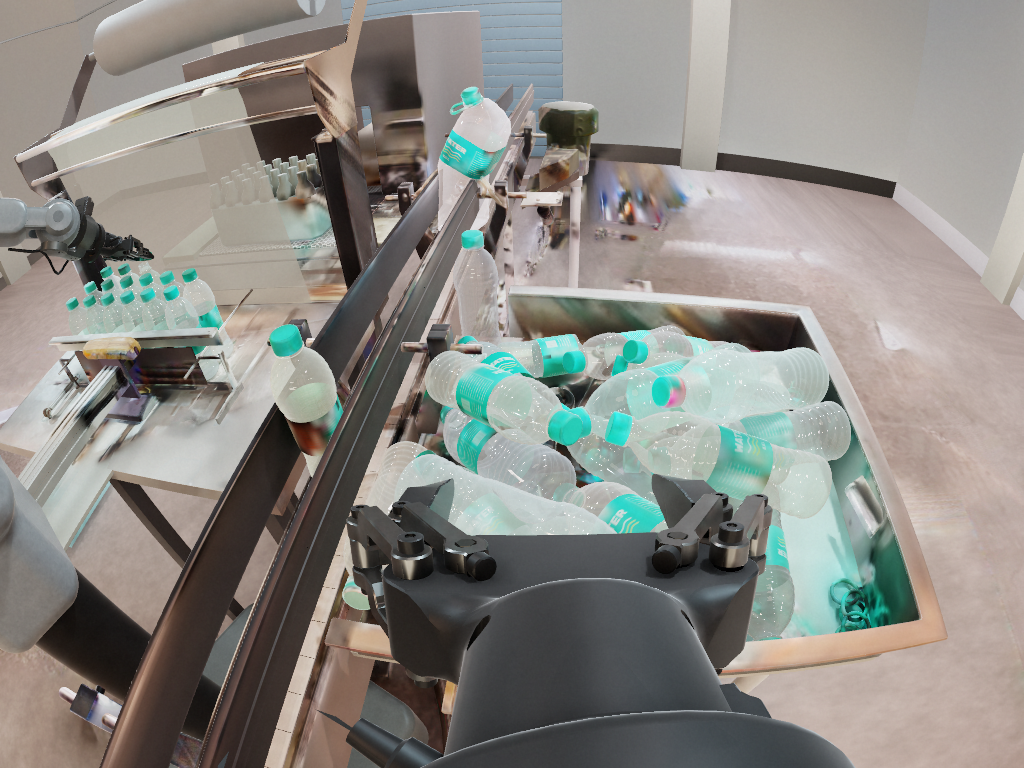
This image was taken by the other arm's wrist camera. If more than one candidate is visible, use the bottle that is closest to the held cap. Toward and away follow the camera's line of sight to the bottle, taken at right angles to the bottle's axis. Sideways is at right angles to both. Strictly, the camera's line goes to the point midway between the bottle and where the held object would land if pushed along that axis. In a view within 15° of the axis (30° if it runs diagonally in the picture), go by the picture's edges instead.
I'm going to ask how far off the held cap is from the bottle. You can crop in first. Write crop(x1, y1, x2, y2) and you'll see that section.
crop(100, 220, 200, 320)
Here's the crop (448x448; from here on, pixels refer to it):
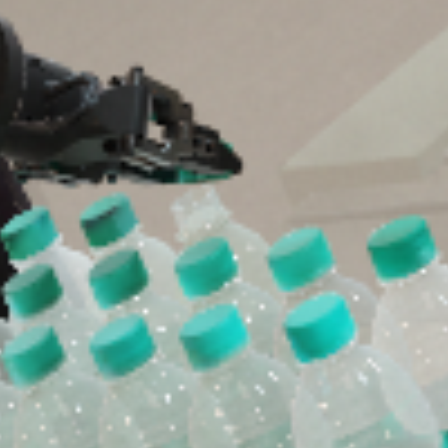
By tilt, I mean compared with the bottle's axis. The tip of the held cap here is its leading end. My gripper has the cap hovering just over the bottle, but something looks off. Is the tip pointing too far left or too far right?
Too far left.
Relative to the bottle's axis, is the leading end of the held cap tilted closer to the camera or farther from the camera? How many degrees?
24 deg closer
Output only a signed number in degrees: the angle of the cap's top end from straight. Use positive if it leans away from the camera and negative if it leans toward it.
24
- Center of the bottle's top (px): (192, 197)
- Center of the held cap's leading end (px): (205, 179)
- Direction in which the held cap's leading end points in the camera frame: [0.05, 0.98, 0.18]
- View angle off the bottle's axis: 73 deg
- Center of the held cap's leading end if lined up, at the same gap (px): (187, 182)
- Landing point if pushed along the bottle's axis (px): (211, 193)
